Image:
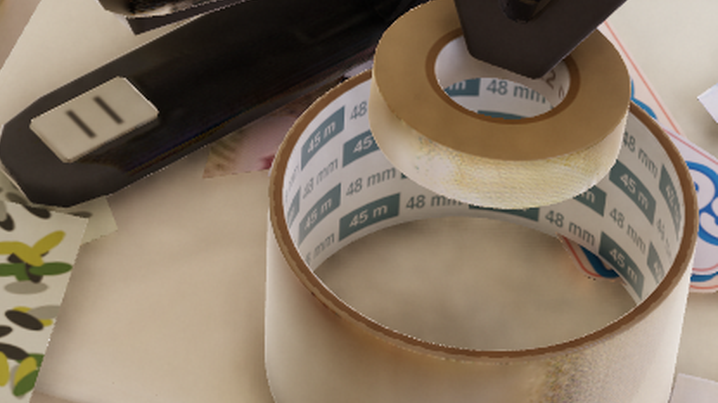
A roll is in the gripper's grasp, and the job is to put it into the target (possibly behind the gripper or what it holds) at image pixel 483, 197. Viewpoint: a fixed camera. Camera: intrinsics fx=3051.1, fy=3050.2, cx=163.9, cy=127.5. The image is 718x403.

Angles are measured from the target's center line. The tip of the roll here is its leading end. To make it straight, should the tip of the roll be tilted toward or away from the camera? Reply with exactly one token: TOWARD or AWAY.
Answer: AWAY

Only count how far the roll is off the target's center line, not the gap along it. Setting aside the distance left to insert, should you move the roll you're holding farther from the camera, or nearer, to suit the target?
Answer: Nearer

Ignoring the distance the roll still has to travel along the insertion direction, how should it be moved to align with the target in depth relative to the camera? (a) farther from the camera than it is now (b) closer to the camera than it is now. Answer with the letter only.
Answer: b

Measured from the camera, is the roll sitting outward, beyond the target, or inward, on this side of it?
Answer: Outward

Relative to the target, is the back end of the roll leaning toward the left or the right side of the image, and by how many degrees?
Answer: Toward the right side, 3 degrees

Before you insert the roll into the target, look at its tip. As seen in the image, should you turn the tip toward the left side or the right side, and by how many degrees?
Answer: The right side, 3 degrees

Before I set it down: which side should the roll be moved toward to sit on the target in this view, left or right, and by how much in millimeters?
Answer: Left, 0.7 millimeters

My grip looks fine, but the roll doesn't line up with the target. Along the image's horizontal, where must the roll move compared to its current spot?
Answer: To the left of it.

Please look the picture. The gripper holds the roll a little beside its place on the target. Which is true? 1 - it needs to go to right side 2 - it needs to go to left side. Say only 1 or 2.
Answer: 2
